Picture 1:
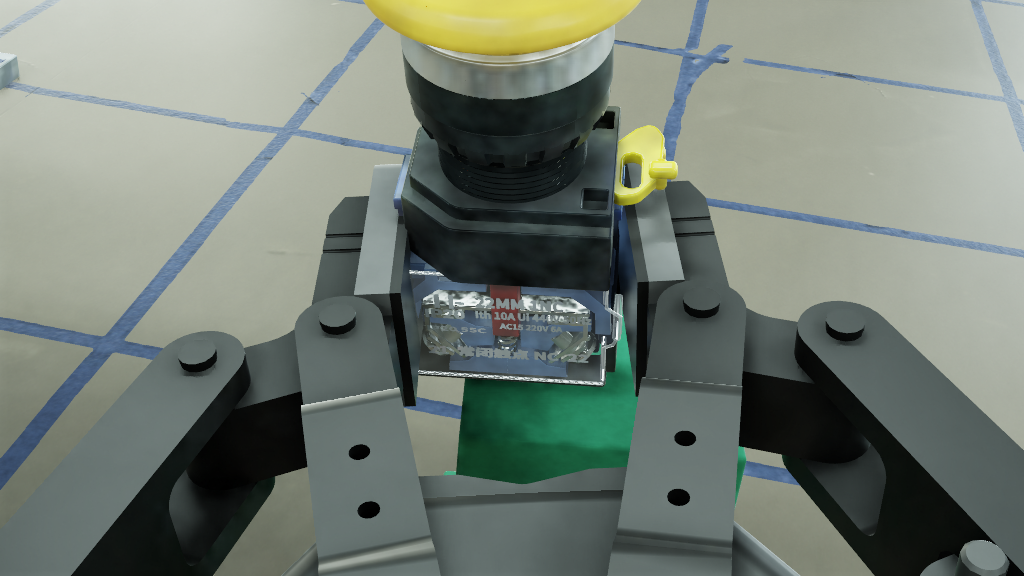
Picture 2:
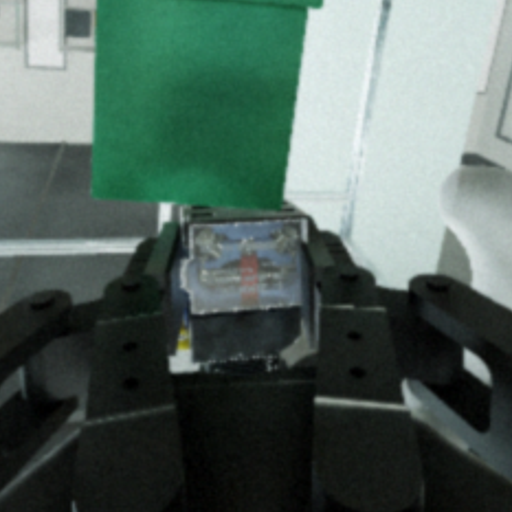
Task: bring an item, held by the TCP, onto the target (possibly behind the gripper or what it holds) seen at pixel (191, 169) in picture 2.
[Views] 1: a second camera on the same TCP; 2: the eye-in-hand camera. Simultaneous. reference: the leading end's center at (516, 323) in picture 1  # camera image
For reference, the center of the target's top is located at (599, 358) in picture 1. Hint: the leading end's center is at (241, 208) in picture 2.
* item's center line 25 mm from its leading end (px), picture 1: (511, 216)
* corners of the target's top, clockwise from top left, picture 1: (474, 274), (716, 295), (749, 460), (457, 436)
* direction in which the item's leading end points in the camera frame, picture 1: [0.03, 0.69, 0.73]
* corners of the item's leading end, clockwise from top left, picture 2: (180, 203), (289, 197), (312, 215), (182, 222)
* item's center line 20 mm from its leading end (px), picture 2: (243, 276)
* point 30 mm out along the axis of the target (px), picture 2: (184, 260)
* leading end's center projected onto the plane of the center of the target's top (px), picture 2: (245, 179)
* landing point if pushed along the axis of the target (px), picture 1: (511, 366)

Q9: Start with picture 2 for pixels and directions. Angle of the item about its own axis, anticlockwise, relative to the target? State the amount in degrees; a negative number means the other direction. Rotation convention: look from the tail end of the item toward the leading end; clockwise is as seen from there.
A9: -4

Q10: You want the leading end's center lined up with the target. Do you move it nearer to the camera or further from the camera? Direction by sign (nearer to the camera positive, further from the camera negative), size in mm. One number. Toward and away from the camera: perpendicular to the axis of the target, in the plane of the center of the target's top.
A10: -3.7

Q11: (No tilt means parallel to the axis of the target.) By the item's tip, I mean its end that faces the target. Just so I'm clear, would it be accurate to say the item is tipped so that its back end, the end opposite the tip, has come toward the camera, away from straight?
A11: Yes

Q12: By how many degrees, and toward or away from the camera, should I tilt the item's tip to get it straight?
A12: 14 degrees, toward the camera.

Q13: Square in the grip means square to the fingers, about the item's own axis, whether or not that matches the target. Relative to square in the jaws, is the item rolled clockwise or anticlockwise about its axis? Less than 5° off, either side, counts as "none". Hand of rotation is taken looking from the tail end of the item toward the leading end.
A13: clockwise

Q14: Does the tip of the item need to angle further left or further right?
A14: Further right

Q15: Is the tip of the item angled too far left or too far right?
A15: Too far left

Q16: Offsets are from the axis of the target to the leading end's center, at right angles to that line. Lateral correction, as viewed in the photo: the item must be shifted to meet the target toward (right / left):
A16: Left

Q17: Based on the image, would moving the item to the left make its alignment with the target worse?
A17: No

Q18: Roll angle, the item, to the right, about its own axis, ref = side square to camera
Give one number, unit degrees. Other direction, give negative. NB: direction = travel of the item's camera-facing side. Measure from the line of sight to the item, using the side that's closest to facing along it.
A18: 8
